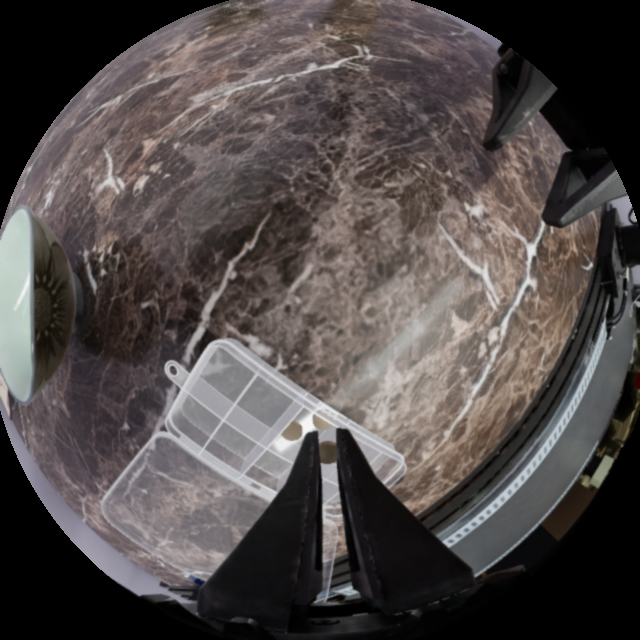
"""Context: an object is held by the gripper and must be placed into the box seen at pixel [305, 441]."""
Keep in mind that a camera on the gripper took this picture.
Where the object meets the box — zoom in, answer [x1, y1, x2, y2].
[220, 320, 420, 520]
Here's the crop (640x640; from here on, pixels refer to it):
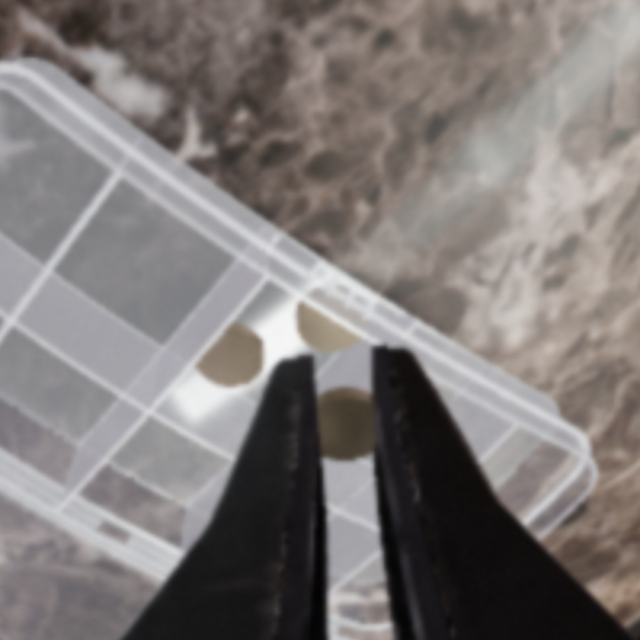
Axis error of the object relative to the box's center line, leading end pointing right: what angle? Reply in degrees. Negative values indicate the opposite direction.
3.7
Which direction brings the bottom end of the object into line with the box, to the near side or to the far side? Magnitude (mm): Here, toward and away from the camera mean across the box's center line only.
near side, 3.4 mm
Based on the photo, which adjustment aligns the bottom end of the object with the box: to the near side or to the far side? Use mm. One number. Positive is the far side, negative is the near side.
-3.4
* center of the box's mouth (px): (274, 389)
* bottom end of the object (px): (344, 413)
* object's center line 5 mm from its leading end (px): (345, 433)
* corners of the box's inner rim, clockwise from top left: (269, 278), (400, 360), (280, 481), (152, 411)
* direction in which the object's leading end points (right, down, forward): [-0.01, -0.05, 1.00]
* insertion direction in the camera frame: [-0.07, -0.08, 0.99]
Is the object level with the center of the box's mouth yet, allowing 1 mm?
no
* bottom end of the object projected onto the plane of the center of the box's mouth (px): (342, 401)
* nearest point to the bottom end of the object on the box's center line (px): (275, 402)
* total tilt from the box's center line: 4.1°
